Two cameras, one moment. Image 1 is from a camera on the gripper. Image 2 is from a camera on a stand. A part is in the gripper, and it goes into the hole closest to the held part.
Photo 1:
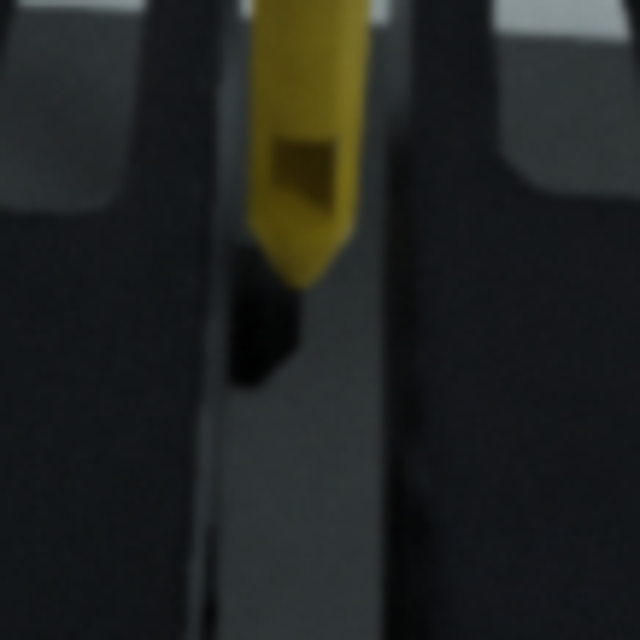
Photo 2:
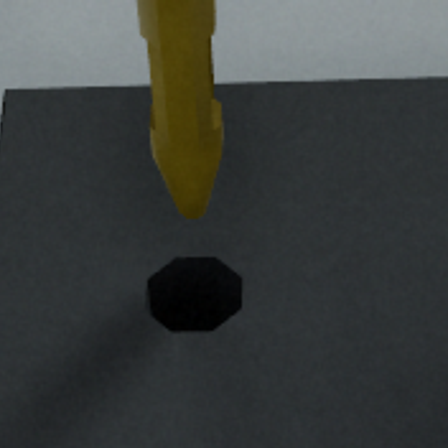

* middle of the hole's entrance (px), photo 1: [229, 312]
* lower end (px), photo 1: [299, 270]
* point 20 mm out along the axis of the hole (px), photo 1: [236, 181]
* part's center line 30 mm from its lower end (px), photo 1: [309, 56]
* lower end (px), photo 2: [193, 210]
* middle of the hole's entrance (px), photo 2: [193, 294]
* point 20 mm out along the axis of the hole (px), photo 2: [181, 162]
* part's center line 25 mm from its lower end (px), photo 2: [178, 31]
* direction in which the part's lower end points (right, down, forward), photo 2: [0.10, 0.50, 0.86]
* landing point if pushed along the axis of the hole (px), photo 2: [197, 260]
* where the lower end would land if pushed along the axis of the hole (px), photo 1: [294, 319]

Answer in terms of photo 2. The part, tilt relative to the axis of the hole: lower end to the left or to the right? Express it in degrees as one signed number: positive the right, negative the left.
0

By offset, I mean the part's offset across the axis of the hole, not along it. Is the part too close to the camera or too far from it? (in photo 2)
Too far

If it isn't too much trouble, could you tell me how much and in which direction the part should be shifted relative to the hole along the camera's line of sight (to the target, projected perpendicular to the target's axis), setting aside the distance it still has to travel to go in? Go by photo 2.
4.6 mm toward the camera

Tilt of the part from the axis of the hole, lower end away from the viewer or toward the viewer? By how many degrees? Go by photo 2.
away, 1°

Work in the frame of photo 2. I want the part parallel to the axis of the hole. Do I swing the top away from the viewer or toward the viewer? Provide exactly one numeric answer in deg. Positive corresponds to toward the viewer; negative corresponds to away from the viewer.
-1

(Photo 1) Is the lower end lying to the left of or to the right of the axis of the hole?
right

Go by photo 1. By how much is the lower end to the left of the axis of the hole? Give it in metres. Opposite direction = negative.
-0.0047
